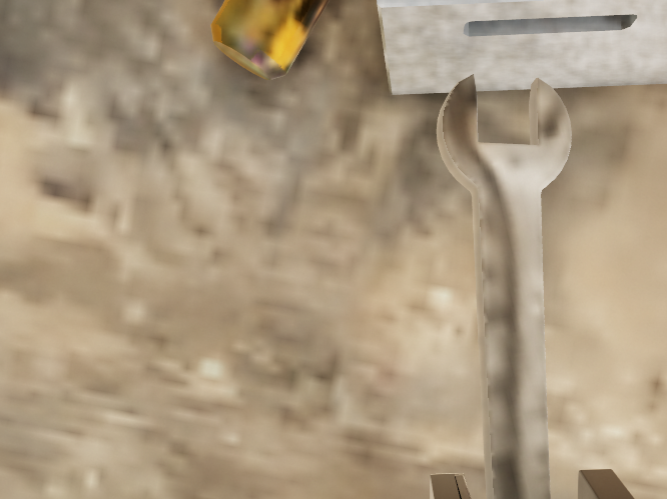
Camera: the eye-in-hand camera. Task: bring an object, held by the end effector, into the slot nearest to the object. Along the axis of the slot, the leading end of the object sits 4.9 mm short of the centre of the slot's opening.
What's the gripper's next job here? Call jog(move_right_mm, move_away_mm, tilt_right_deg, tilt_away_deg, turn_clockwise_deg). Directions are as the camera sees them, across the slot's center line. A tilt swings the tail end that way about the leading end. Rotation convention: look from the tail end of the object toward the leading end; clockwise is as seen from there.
jog(9.7, -18.0, -2, 10, -13)
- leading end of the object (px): (502, 79)
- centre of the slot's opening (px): (548, 25)
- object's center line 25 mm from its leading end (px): (508, 188)
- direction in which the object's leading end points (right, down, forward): [-0.03, -0.99, 0.14]
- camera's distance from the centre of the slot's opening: 17.5 cm
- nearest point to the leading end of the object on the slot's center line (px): (549, 50)
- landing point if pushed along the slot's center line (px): (502, 56)
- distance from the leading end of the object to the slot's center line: 20.4 mm
